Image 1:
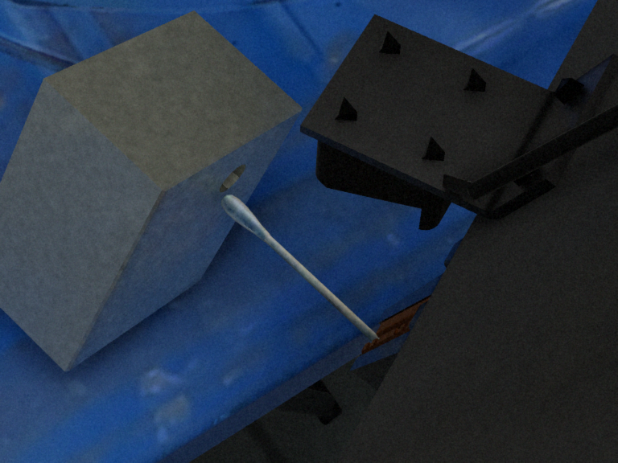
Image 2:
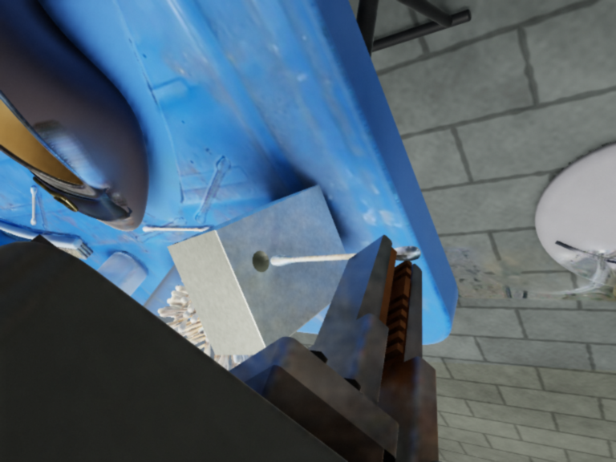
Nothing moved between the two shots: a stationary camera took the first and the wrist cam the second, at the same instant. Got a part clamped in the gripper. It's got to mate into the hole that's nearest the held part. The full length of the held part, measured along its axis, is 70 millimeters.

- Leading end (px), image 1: (224, 197)
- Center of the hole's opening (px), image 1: (232, 178)
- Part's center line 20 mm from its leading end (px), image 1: (281, 251)
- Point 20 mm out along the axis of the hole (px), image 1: (292, 234)
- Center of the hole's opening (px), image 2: (260, 261)
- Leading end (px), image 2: (272, 260)
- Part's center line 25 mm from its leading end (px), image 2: (313, 258)
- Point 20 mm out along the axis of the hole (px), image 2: (294, 253)
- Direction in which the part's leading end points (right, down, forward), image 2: [-0.69, 0.08, 0.72]
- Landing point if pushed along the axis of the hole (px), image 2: (270, 261)
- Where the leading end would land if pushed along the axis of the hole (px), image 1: (220, 194)

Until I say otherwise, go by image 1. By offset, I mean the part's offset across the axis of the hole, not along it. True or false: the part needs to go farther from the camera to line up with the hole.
False

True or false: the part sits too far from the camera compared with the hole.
True

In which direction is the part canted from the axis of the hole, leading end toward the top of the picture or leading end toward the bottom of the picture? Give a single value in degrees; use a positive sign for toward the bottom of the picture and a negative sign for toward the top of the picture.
0

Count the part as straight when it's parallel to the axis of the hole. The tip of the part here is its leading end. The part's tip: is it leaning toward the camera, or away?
away
